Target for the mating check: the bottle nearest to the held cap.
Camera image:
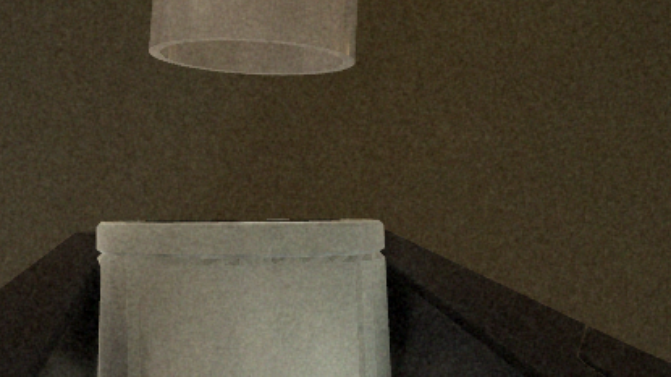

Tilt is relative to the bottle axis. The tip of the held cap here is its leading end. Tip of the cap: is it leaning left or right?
Left.

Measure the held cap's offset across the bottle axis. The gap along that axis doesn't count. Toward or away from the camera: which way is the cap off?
Toward the camera

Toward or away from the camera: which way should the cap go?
Away from the camera
